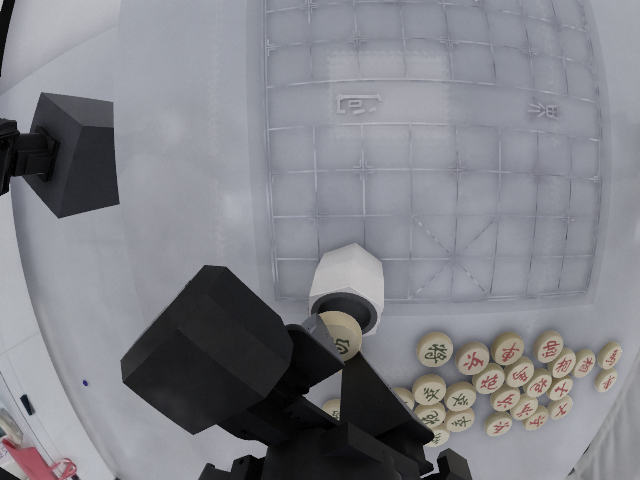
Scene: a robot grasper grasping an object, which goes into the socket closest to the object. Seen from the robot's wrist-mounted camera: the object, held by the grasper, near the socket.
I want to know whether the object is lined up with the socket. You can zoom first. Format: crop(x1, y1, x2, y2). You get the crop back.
crop(260, 260, 390, 390)
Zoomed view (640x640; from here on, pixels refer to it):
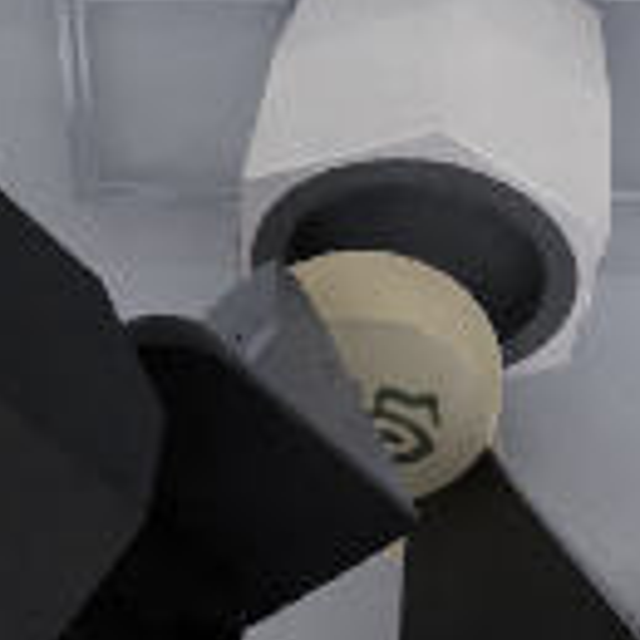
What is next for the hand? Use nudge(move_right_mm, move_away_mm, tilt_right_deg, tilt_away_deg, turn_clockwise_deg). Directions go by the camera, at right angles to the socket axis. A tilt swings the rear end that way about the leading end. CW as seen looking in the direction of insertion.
nudge(5.0, 2.3, -2, 10, 0)
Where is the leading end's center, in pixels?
(366, 349)
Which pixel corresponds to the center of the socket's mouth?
(413, 278)
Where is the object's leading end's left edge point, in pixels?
(237, 333)
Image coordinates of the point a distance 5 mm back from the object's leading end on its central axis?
(364, 373)
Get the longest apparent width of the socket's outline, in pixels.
265
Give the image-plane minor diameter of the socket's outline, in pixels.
178
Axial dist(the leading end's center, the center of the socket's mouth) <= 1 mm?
no
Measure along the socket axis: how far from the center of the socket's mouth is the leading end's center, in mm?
16.4 mm
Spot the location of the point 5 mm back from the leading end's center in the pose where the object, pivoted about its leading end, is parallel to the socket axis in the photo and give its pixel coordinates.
(361, 378)
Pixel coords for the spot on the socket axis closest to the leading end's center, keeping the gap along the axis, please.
(401, 365)
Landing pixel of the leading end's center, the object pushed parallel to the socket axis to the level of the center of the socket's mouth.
(380, 263)
